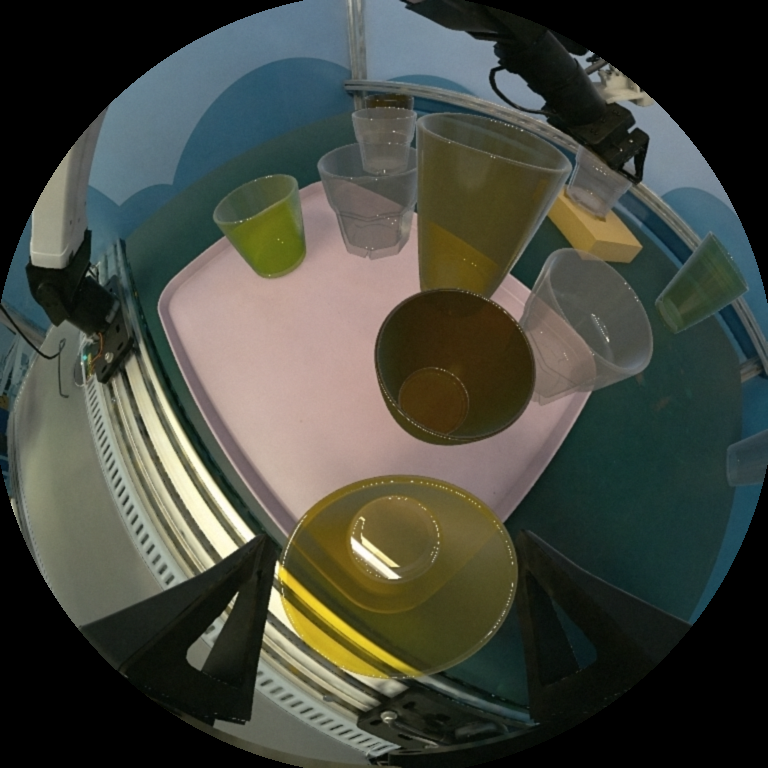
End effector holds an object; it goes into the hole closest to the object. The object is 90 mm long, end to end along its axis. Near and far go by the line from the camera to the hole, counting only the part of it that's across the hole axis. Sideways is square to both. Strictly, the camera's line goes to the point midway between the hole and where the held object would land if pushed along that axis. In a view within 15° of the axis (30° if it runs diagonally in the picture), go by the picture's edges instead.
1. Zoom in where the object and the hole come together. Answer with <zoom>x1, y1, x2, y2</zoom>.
<zoom>530, 140, 630, 240</zoom>
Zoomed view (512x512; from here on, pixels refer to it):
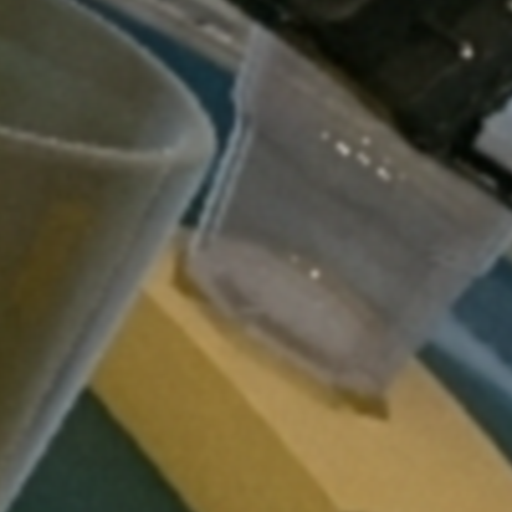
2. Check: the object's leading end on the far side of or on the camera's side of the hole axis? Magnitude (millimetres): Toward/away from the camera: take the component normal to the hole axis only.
Unclear from this view: somewhere between 3.0 mm to the camera's side and 17.0 mm to the far side. I'd look again from closer, or from another side.
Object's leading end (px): [285, 319]
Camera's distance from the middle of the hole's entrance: 43.6 cm
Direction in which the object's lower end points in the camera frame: [0.00, 0.34, 0.94]
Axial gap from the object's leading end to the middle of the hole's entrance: 2.6 mm
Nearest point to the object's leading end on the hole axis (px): [287, 324]
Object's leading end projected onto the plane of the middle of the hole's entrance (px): [281, 326]
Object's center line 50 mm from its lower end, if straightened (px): [360, 181]
